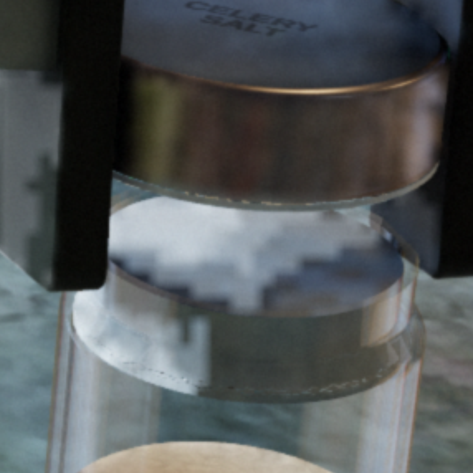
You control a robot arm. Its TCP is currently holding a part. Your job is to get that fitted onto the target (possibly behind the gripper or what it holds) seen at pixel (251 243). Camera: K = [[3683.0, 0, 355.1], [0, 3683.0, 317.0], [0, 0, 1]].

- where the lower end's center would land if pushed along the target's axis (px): (237, 237)
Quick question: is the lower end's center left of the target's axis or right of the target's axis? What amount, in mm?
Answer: 1.7 mm left
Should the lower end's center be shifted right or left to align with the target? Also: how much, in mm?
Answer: 1.7 mm right
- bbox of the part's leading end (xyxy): [54, 75, 438, 214]
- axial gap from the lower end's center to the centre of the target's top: 12.3 mm
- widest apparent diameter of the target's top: 339 px
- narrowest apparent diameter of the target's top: 138 px
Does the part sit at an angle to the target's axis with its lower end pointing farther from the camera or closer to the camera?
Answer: closer
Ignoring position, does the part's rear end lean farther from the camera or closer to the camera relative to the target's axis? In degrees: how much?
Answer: 2 degrees farther
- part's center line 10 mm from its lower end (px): (256, 61)
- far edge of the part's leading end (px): (255, 77)
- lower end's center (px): (248, 141)
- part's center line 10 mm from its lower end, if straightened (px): (256, 62)
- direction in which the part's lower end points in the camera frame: [-0.11, 0.92, 0.39]
